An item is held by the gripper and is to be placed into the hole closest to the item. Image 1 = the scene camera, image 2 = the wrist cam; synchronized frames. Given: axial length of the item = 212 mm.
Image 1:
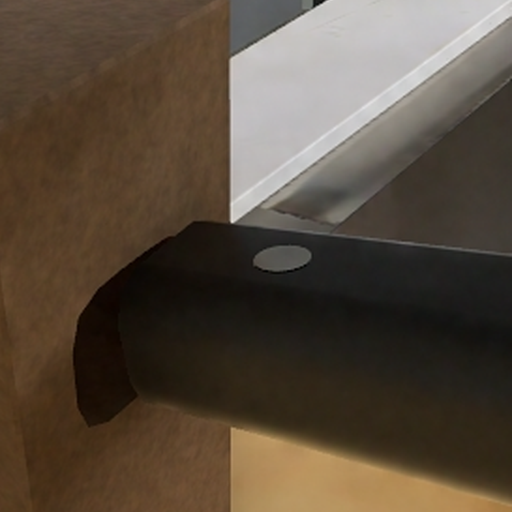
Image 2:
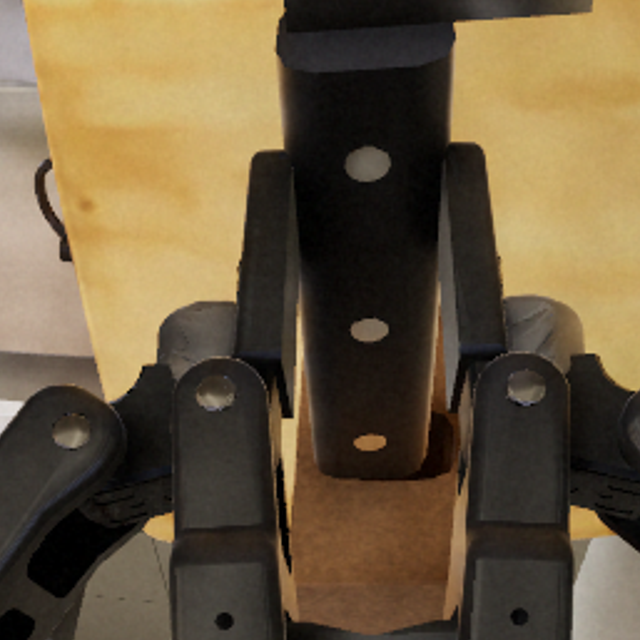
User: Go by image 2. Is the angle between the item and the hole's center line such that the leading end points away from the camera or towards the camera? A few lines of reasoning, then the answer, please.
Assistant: If it were straight, the item would be seen about 39° from end-on
It's seen about 30° from end-on
Its rear end leans 39 - 30 = 9° towards the camera, so its leading end points away from the camera
Final answer: Away
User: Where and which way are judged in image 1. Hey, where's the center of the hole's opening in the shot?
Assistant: [138, 328]
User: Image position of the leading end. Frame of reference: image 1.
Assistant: [173, 308]
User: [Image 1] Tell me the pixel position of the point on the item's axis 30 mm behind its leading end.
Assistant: [387, 348]
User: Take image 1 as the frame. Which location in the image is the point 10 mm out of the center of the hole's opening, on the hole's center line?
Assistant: [202, 351]
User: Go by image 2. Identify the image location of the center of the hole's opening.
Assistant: [396, 444]
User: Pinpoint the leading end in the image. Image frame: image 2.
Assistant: [369, 443]
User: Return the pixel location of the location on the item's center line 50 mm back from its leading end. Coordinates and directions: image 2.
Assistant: [366, 314]
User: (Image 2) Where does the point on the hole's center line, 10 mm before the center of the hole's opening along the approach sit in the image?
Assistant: [396, 418]
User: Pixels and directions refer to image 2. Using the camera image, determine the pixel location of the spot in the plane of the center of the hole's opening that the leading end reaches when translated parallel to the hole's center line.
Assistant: [370, 447]
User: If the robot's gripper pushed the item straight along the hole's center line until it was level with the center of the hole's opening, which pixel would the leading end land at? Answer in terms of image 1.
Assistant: [164, 305]
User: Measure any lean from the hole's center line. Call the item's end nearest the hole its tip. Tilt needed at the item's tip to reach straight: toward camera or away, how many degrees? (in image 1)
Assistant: Toward, 6°
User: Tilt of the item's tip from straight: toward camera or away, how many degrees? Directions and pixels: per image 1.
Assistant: Away, 6°
